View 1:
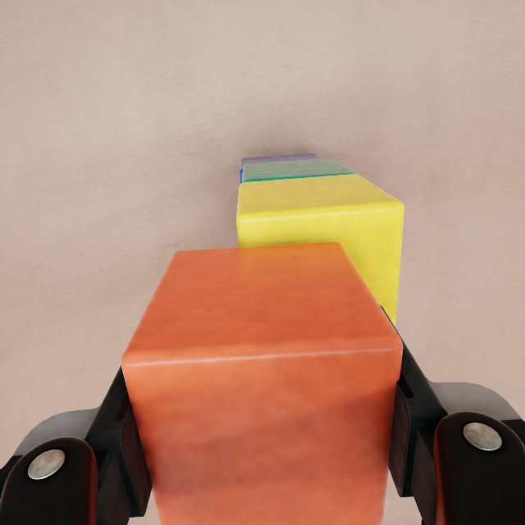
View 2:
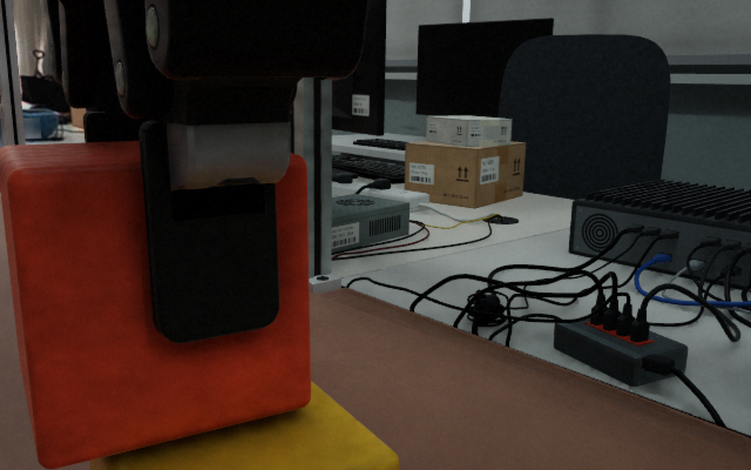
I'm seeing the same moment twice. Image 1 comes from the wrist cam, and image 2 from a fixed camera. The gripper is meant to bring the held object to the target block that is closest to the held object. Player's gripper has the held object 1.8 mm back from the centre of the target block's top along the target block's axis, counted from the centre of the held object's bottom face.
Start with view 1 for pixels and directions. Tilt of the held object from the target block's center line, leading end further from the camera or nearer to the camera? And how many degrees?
0 degrees
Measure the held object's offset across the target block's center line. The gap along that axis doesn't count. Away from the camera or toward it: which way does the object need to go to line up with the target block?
toward
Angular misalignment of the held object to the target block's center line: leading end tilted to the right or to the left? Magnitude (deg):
1 degree right
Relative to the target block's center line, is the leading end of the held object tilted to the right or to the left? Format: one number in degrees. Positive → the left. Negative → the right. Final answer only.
-1
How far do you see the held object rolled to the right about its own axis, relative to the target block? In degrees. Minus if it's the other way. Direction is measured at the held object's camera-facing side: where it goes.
1
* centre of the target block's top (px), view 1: [322, 283]
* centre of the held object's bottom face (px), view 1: [261, 317]
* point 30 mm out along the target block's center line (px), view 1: [344, 337]
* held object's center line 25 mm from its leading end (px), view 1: [264, 368]
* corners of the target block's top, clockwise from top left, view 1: [236, 216], [406, 203], [395, 341], [249, 352]
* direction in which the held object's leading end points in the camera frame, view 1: [-0.03, -0.40, 0.92]
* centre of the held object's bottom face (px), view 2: [159, 389]
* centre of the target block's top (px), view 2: [233, 425]
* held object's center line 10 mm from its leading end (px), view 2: [156, 346]
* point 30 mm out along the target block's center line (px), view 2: [229, 281]
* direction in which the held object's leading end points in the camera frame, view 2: [0.00, 0.98, 0.21]
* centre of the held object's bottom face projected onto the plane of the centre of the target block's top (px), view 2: [159, 397]
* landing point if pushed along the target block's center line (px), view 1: [261, 314]
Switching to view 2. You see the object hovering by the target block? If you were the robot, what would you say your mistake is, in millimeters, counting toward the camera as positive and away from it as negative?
-16.6 mm
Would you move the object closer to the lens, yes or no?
Yes
